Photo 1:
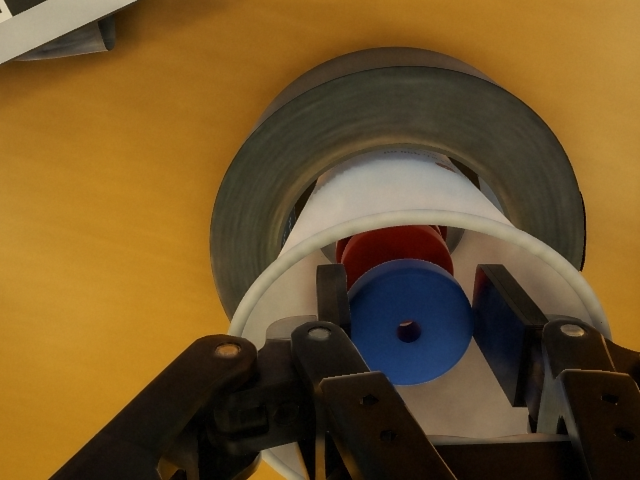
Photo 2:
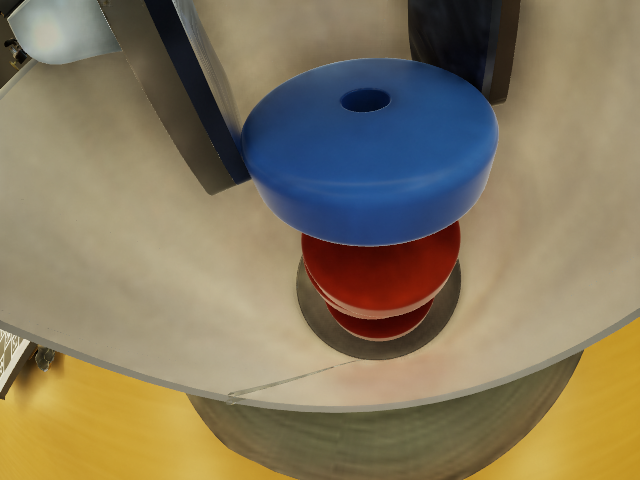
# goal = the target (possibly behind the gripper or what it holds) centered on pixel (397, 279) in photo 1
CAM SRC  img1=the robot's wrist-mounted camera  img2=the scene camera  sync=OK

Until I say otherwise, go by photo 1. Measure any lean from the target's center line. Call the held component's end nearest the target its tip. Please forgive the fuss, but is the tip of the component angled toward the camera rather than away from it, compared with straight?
No
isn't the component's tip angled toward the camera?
no
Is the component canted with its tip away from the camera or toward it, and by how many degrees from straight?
Tip away from the camera, 4.4°
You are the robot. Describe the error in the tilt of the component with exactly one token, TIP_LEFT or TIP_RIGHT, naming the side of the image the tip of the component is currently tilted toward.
TIP_LEFT
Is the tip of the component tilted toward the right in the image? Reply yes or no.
no
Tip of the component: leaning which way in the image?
Left
